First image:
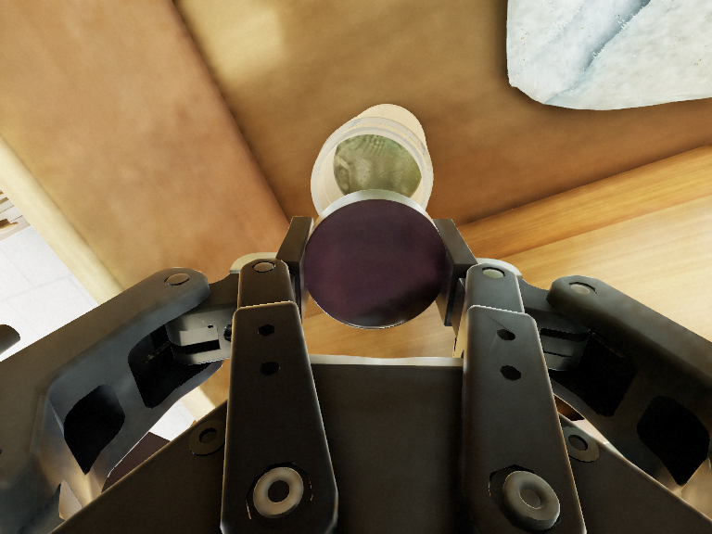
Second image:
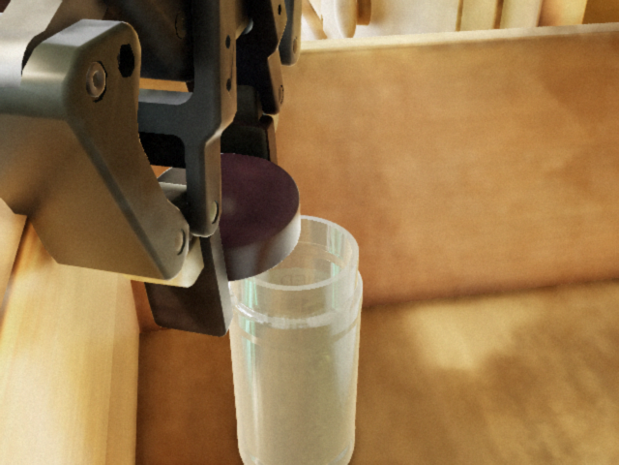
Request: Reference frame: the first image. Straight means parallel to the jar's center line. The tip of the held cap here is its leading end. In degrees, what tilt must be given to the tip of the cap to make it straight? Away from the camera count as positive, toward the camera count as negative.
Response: -3°
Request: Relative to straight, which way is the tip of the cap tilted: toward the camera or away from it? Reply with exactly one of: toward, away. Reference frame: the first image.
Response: away
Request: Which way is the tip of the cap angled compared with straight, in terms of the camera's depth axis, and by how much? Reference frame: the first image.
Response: Away from the camera, 3°
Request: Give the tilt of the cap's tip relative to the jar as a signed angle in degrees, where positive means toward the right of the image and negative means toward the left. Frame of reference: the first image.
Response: -6°
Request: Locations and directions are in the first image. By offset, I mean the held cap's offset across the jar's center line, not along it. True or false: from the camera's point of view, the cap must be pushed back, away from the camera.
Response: False
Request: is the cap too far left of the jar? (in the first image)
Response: no
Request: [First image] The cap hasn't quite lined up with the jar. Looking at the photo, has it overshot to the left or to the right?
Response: It has overshot to the right.
